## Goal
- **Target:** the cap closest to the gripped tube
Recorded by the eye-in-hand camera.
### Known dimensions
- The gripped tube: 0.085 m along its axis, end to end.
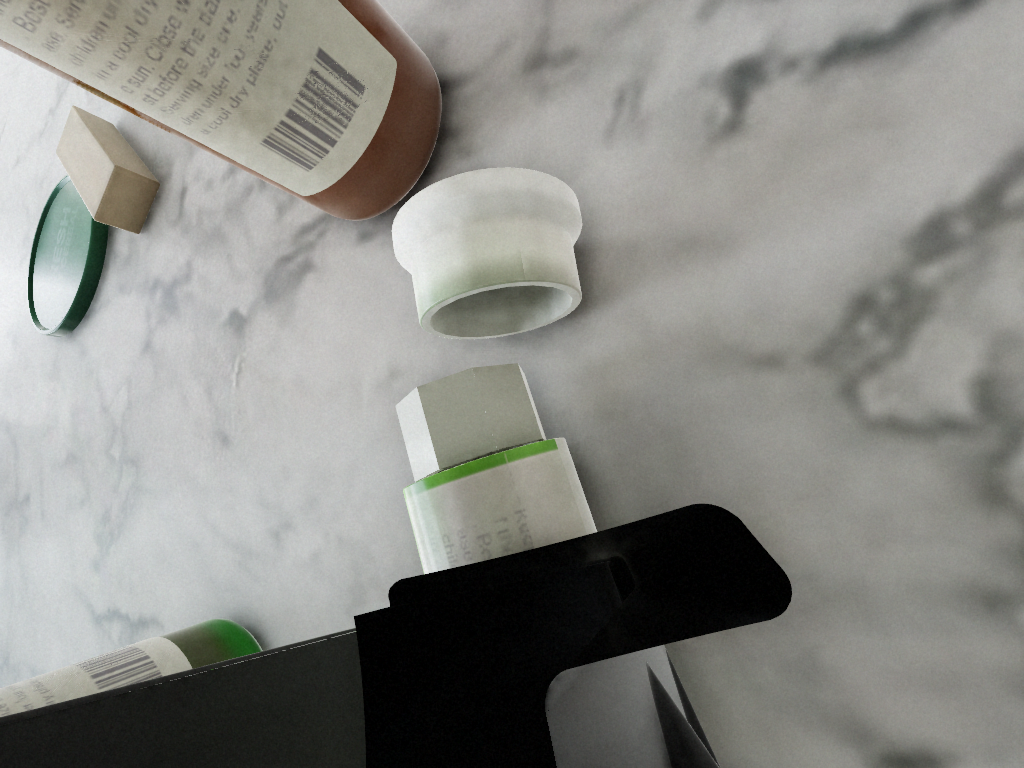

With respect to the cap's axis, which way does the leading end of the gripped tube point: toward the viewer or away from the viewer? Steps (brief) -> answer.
If it were straight, the gripped tube would be seen about 80° from end-on
It's seen about 76° from end-on
Its tail end leans 80 - 76 = 4° toward the viewer, so its leading end points away from the viewer
Answer: away
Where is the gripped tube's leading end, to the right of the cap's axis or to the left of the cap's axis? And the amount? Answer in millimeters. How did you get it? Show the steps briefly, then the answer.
Leading end at (462, 388), cap at (501, 314)
Gap along the axis ≈ 11.6 mm
Pushed straight in, it lands at (453, 327)
Its miss has a component of 49.7 px to the left
Scale that way ≈ 5.55 px/mm
Offset = 49.7 / 5.55 = 9.0 mm
Answer: left, 9.0 mm
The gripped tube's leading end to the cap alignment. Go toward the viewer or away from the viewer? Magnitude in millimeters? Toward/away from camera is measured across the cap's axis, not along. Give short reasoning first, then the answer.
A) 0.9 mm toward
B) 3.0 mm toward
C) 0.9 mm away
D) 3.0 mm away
Leading end at (462, 388), cap at (501, 314)
Gap along the axis ≈ 11.6 mm
Pushed straight in, it lands at (453, 327)
Its miss has a component of 5.2 px away from the viewer
Scale that way ≈ 1.72 px/mm
Offset = 5.2 / 1.72 = 3.0 mm
Answer: B
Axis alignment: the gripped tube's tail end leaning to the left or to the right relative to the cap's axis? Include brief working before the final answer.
Leading end at (462, 388)
20 mm back along its center line: (495, 498)
If it were straight, that would be at (479, 502)
The difference has a component of 16.5 px to the right
At about 5.89 px/mm, that's 16.5 / 5.89 = 2.8 mm
Its tail end leans asin(2.8 / 20) = 8° that way, so its leading end points to the left
Answer: right
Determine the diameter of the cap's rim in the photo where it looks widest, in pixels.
145 px
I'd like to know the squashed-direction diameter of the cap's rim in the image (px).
46 px
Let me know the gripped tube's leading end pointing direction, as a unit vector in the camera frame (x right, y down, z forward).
[-0.30, -0.93, 0.22]
